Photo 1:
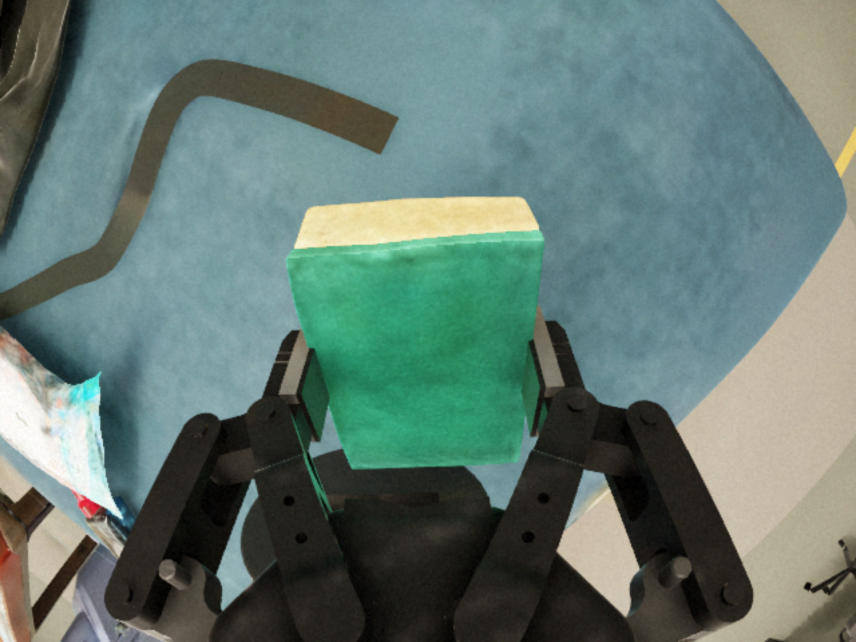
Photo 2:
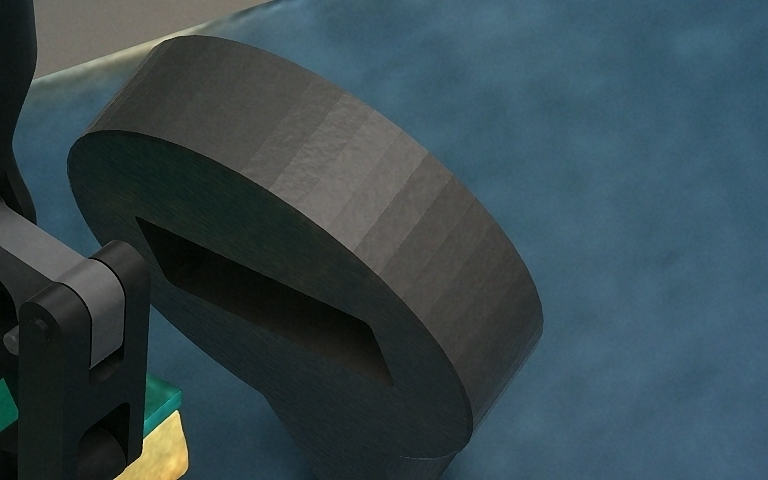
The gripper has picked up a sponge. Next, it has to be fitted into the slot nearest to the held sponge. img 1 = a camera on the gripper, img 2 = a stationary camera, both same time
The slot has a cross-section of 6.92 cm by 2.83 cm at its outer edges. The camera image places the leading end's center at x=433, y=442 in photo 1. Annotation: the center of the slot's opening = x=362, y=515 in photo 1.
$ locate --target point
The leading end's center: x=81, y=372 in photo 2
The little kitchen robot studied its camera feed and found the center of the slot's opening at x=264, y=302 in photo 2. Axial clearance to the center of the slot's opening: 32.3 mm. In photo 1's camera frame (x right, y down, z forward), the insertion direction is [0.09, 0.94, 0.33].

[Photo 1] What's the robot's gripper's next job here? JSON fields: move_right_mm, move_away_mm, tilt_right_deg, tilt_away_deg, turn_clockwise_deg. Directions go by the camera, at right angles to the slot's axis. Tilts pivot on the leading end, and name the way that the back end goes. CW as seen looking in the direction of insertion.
{"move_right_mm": -35.2, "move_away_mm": -2.5, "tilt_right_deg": 2, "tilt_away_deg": 20, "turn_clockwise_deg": -1}
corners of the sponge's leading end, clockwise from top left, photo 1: x=356, y=420, x=510, y=413, x=518, y=464, x=350, y=471
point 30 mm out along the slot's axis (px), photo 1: x=349, y=463
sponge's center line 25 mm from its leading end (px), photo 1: x=429, y=405
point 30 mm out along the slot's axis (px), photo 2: x=189, y=401
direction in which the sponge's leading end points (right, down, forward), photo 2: [0.62, -0.48, 0.62]
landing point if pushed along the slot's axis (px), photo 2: x=162, y=270
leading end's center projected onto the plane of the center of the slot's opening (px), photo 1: x=439, y=499
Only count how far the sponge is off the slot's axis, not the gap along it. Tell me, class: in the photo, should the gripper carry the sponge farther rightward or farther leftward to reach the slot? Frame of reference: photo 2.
It should carry it farther rightward.
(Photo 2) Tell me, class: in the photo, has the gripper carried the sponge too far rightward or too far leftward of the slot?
It has carried it too far leftward.
